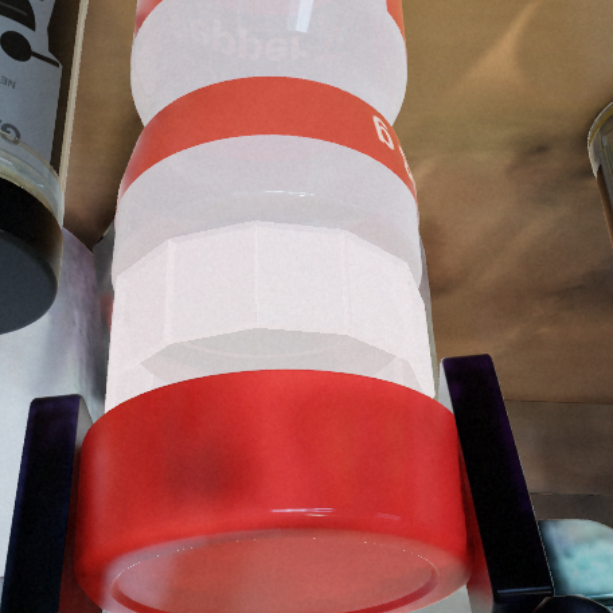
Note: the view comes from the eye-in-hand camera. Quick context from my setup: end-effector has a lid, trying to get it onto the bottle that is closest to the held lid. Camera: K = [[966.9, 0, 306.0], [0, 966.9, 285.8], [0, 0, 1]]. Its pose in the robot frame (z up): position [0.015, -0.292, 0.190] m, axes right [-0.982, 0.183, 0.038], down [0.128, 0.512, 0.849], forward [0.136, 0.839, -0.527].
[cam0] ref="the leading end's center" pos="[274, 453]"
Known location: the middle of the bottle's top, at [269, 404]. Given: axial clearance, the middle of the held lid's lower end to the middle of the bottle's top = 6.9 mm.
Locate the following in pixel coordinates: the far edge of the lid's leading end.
[275, 515]
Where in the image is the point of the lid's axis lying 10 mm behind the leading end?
[275, 520]
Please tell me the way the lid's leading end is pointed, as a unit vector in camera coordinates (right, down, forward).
[-0.04, -0.85, 0.53]
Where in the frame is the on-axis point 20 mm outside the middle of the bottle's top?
[272, 538]
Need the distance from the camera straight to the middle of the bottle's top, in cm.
14.3 cm
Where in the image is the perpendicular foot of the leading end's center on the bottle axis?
[270, 448]
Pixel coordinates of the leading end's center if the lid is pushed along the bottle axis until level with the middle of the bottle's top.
[273, 409]
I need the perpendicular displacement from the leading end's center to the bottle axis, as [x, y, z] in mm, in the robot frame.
[0.1, -2.0, 0.0]
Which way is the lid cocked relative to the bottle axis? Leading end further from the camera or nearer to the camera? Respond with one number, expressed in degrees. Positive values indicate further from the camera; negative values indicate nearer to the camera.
0
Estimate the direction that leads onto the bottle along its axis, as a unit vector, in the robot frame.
[0.00, 0.00, -1.00]
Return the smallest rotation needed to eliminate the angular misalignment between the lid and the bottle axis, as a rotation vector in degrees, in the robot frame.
[0, 0, 0]
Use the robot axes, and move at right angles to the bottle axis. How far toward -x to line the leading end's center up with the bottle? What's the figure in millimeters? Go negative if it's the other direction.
-0.1
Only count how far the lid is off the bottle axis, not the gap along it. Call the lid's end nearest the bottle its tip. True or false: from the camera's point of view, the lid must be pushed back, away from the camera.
False
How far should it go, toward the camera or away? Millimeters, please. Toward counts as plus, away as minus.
+2.0 mm
